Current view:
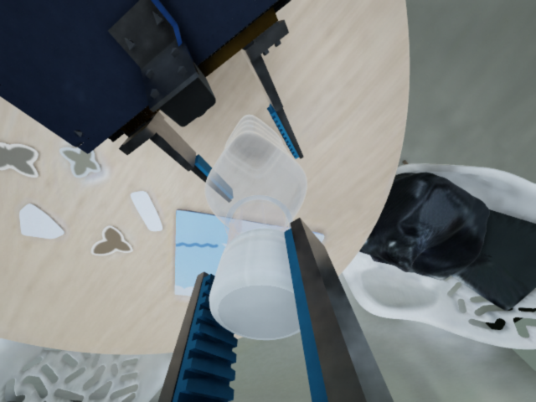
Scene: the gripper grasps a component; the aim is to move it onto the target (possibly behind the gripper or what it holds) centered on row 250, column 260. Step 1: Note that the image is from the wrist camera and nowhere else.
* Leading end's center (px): (265, 258)
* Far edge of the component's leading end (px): (267, 285)
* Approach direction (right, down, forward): [-0.08, -0.47, 0.88]
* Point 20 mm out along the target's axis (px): (263, 294)
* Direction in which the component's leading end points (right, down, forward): [0.03, -0.48, 0.88]
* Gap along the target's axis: 5.0 mm
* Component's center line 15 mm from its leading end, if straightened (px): (269, 293)
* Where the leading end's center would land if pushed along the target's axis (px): (264, 250)

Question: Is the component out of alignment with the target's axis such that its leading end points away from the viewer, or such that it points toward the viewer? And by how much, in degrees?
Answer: 0°

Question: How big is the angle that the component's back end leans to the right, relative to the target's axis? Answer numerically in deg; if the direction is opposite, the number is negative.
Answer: -6
